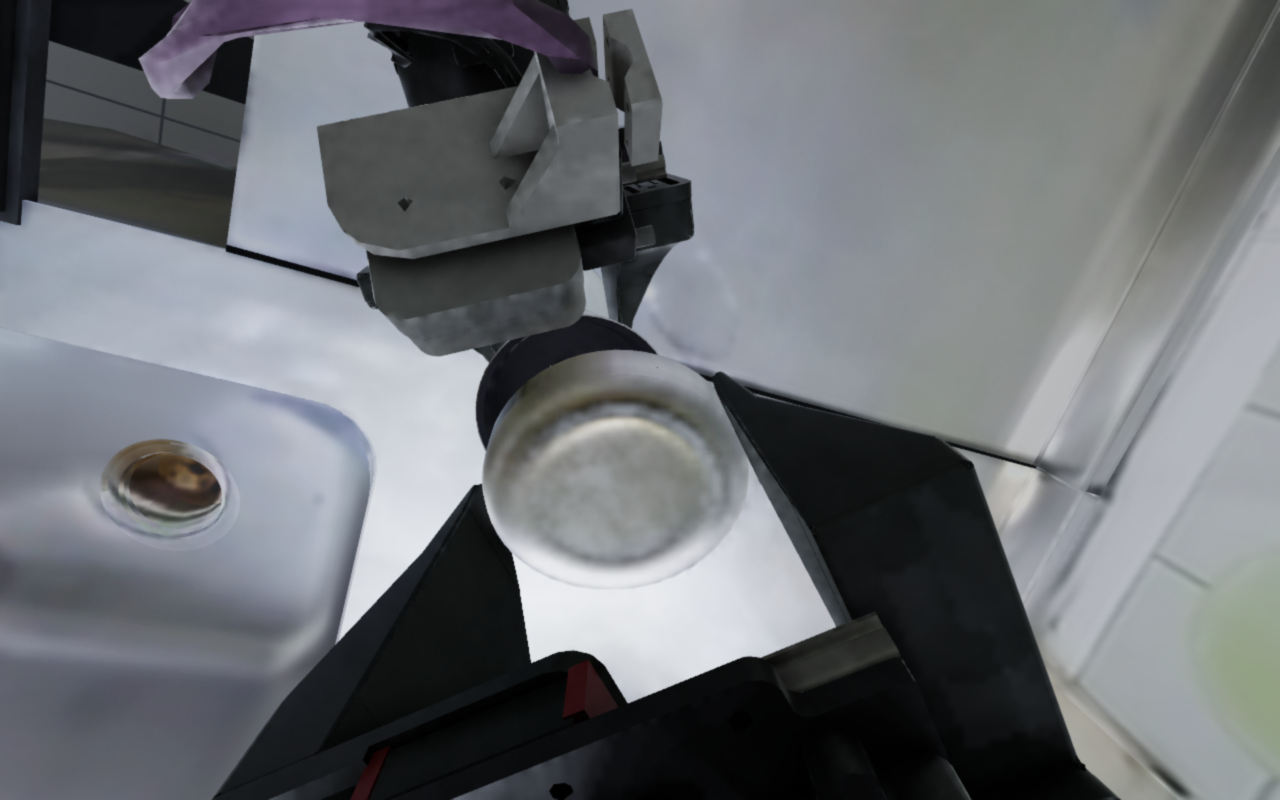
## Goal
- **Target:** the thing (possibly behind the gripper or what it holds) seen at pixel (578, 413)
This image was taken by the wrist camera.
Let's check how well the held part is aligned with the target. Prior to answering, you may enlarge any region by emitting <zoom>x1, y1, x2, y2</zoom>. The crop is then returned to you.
<zoom>300, 190, 820, 710</zoom>
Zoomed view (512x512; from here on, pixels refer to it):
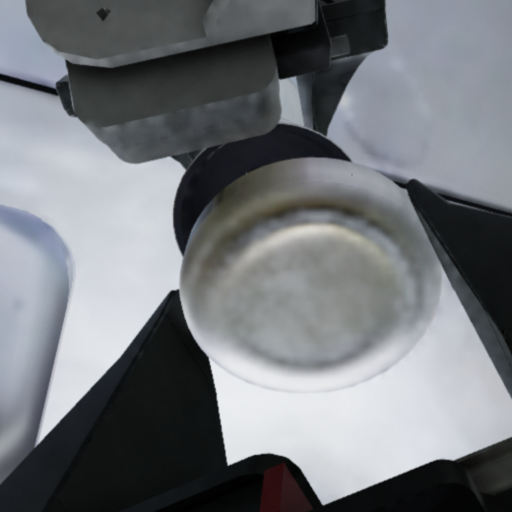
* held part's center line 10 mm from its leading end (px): (313, 294)
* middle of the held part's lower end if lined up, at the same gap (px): (284, 268)
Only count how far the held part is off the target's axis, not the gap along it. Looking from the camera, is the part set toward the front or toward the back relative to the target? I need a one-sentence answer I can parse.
It is set toward the back.
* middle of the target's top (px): (273, 219)
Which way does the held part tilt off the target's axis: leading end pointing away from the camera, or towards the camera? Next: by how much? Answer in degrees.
towards, 8°
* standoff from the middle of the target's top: 37.7 mm
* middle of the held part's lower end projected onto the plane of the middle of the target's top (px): (295, 223)
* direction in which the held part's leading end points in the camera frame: [-0.09, -0.47, 0.88]
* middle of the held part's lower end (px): (311, 271)
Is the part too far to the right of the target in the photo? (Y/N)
Y
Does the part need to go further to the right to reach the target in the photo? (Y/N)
N
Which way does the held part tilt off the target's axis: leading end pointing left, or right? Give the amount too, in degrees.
right, 6°
